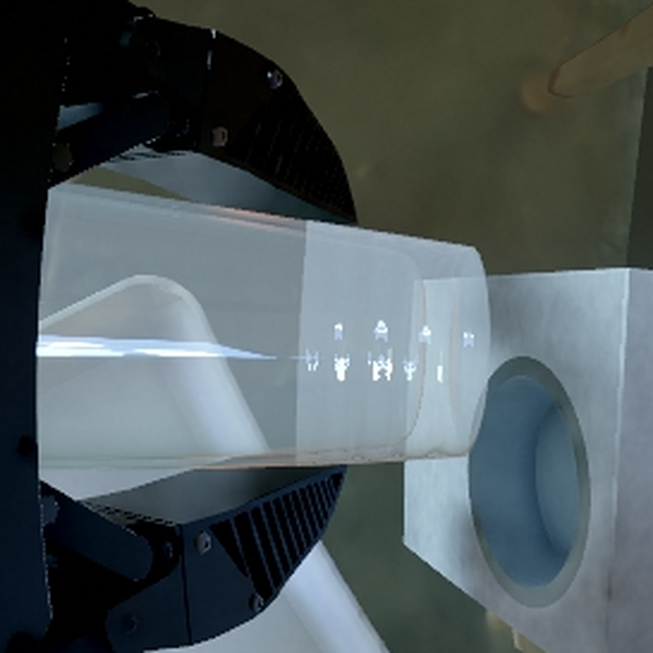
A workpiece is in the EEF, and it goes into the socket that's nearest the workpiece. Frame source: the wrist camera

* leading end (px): (467, 351)
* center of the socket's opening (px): (520, 482)
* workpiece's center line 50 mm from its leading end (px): (252, 340)
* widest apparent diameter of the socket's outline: 212 px
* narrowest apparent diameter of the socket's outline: 102 px
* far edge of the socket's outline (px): (474, 476)
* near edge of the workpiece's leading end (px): (494, 341)
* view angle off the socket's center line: 62°
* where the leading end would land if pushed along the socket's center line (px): (532, 354)
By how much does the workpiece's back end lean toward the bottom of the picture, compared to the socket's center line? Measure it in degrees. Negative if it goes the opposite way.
-1
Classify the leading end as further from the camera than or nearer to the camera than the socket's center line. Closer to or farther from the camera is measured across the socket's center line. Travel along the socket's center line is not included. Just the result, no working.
nearer
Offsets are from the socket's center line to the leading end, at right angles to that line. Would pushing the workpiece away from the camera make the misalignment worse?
No
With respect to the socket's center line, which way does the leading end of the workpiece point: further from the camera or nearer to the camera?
nearer
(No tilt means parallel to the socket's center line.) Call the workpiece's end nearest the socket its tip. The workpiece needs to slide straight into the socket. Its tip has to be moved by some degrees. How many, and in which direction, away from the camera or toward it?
12 degrees, away from the camera.
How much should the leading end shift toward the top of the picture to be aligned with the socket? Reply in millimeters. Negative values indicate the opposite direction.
-31.9
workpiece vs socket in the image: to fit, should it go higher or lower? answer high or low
low
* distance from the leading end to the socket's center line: 32.9 mm
